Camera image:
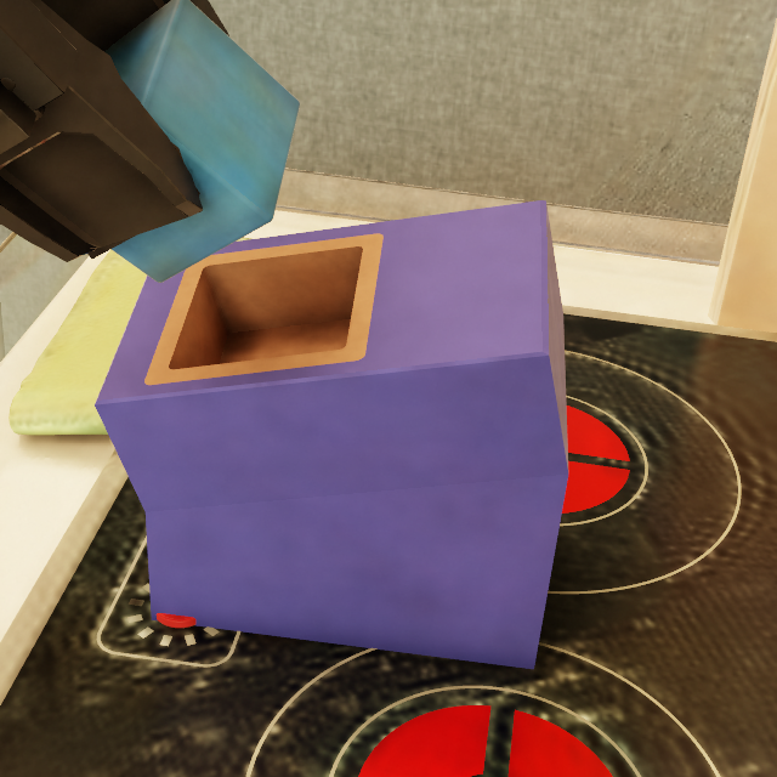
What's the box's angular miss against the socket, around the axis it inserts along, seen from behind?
9 degrees clockwise
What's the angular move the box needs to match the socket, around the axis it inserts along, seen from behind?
9 degrees counterclockwise
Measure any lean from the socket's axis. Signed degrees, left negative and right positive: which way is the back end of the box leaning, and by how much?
-30°
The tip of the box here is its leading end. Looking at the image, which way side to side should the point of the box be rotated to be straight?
Left
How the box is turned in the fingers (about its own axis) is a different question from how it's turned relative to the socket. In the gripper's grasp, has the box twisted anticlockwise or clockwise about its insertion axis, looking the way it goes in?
Clockwise
